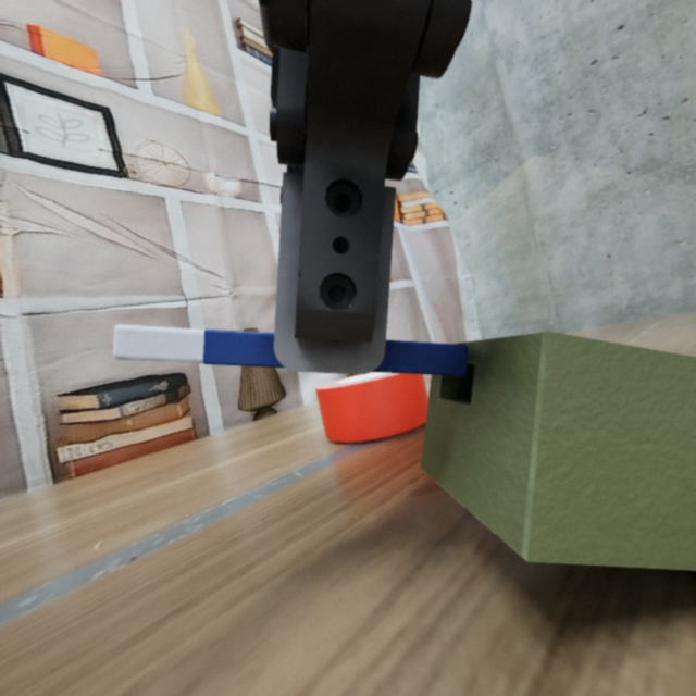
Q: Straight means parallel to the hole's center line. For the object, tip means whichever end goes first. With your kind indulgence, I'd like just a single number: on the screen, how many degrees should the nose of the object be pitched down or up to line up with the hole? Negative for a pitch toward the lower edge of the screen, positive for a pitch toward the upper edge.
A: -5°

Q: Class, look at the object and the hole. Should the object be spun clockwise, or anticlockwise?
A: anticlockwise

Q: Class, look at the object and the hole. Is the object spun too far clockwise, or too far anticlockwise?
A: clockwise

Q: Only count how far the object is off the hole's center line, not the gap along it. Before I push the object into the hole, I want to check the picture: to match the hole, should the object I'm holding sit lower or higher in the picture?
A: lower
